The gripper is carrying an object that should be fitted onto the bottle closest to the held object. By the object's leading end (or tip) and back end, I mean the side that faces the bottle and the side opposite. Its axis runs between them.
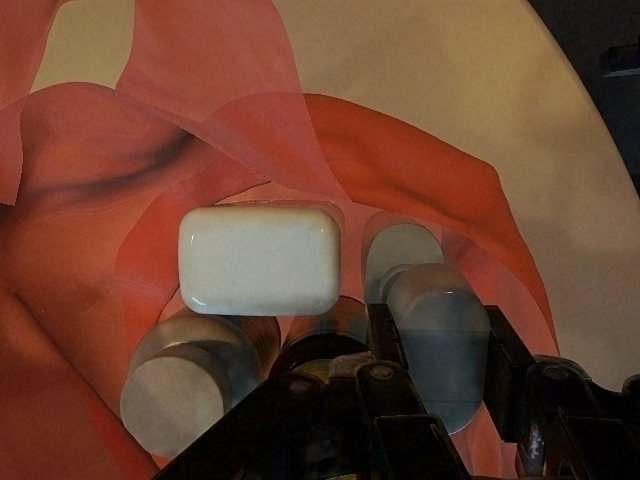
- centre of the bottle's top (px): [409, 298]
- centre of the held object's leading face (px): [427, 332]
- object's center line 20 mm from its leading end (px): [440, 365]
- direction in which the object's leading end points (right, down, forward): [0.01, -0.29, 0.96]
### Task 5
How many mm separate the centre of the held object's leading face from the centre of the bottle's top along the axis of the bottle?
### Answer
Hard to tell when looking along the axis: roughly 0 to 11 mm. A side view would help.
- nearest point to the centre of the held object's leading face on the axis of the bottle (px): [411, 302]
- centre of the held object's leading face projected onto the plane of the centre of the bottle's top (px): [425, 327]
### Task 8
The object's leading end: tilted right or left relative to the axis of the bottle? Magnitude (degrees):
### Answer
left, 3°
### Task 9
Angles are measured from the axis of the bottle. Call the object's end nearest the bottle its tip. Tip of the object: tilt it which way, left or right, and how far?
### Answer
3° to the right
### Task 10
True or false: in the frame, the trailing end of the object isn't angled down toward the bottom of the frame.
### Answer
False
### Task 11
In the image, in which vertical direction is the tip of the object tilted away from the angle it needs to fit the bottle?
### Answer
Up
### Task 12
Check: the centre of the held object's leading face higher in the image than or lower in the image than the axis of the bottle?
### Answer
lower
